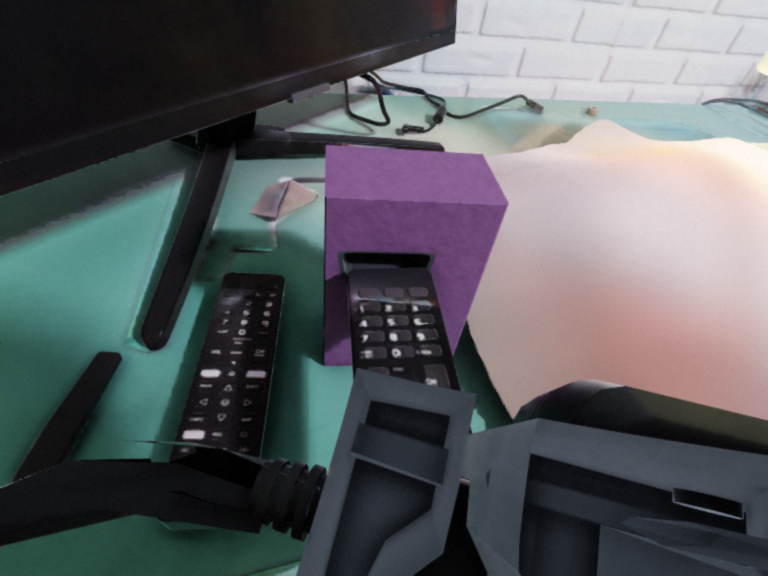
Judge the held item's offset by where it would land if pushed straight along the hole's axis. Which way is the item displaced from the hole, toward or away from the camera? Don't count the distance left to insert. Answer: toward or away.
away

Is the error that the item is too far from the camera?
Yes

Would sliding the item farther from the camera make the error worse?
Yes

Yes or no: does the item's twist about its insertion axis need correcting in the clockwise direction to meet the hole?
Yes

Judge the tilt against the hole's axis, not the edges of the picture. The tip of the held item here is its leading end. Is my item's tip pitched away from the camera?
No.
